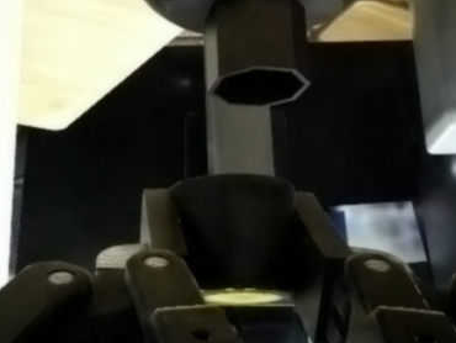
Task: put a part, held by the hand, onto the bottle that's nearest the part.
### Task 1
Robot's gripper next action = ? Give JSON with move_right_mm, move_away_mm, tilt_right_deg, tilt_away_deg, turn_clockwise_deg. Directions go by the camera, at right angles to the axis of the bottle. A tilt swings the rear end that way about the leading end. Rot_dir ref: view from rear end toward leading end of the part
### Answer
{"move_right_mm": 8.5, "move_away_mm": -1.4, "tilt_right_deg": 0, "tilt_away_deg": 0, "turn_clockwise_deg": 0}
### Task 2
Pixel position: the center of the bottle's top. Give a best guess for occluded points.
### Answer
(258, 88)
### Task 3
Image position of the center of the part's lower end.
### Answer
(229, 191)
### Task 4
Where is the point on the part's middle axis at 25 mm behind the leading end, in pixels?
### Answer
(234, 291)
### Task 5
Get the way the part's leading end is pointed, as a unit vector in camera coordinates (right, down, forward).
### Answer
[0.01, -0.95, 0.31]
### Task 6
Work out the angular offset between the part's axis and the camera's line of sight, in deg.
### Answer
74°
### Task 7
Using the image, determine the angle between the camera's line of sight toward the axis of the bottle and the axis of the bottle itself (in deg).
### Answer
66°
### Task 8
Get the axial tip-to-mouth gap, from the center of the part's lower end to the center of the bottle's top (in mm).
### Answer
27.3 mm
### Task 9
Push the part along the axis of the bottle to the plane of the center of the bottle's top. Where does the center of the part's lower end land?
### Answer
(225, 92)
